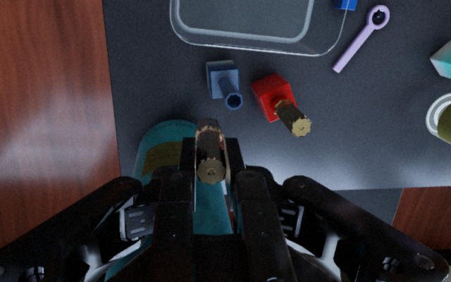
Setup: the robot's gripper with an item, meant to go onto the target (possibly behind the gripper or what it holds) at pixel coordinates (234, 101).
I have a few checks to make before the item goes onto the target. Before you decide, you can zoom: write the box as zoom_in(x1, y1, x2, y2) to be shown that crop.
zoom_in(150, 70, 260, 180)
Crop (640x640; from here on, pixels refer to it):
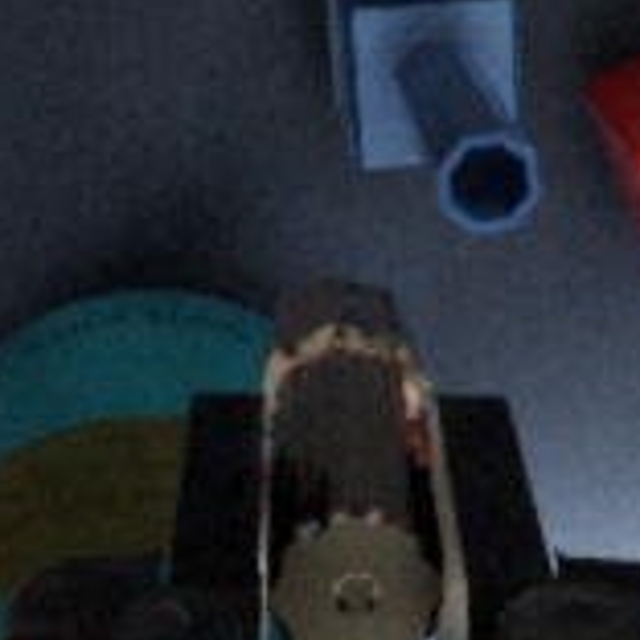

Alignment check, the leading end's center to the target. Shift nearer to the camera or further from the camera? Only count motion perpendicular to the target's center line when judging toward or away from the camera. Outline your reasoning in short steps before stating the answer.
Leading end at [338, 345], target at [488, 183]
Gap along the axis ≈ 28.9 mm
Pushed straight on, it lands at [319, 257]
Its miss has a component of 11.6 px further from the camera
Scale that way ≈ 7.6 px/mm
Offset = 11.6 / 7.6 = 1.5 mm
Answer: nearer

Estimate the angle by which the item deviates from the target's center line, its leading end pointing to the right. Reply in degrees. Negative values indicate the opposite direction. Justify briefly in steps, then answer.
Leading end at [338, 345]
50 mm back along its center line: [355, 575]
If it were straight, that would be at [386, 566]
The difference has a component of 32.4 px to the left
At about 11.6 px/mm, that's 32.4 / 11.6 = 2.8 mm
Its tail end leans asin(2.8 / 50) = 3° that way, so its leading end points to the right
Answer: 3
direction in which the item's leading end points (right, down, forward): [-0.08, -0.43, 0.90]
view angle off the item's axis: 23 degrees
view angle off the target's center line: 20 degrees
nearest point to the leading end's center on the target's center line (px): [529, 262]
